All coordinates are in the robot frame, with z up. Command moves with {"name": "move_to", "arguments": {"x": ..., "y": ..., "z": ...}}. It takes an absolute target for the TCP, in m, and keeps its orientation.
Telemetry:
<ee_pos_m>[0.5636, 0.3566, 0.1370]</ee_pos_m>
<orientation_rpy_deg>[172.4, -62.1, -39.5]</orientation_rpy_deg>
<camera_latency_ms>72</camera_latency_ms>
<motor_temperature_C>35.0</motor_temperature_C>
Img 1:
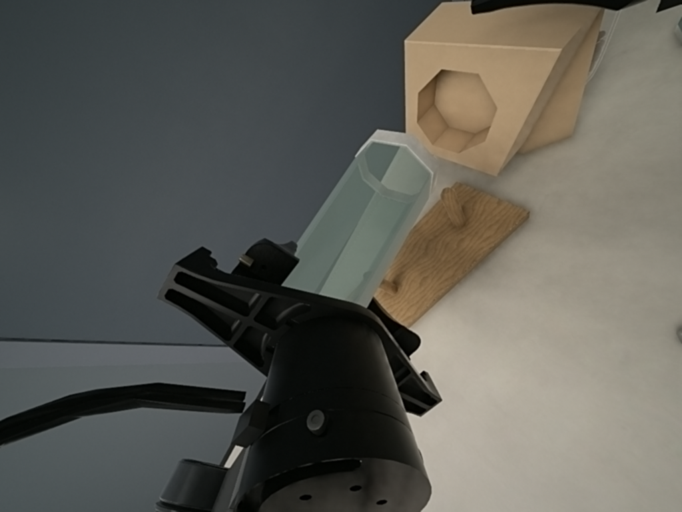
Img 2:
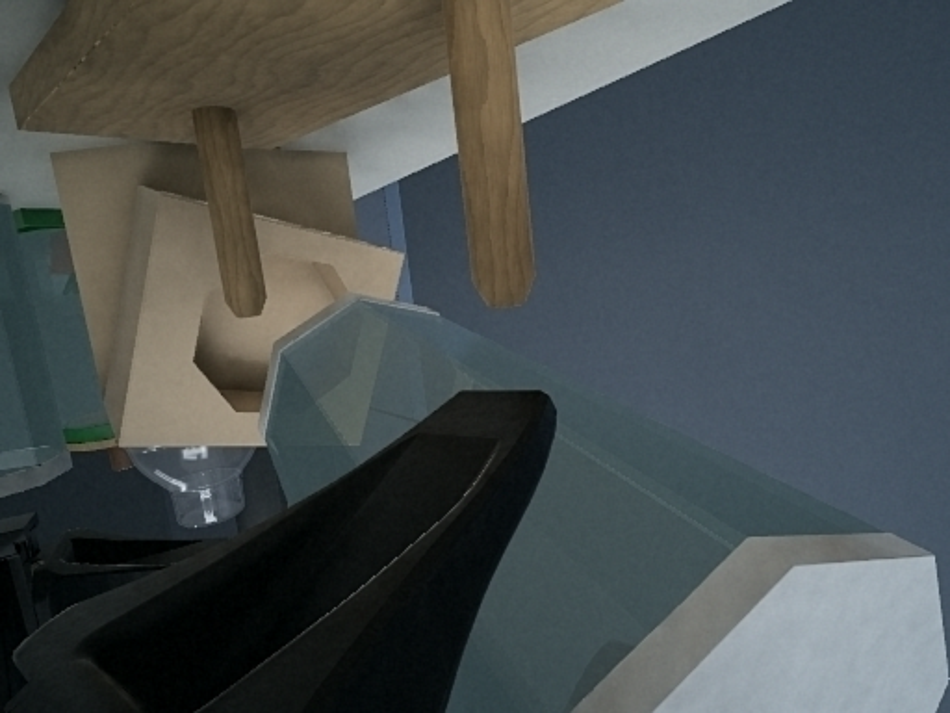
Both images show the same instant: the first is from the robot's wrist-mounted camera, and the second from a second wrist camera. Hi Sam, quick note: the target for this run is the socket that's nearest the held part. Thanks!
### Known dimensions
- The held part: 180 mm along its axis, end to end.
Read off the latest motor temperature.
35.0 C
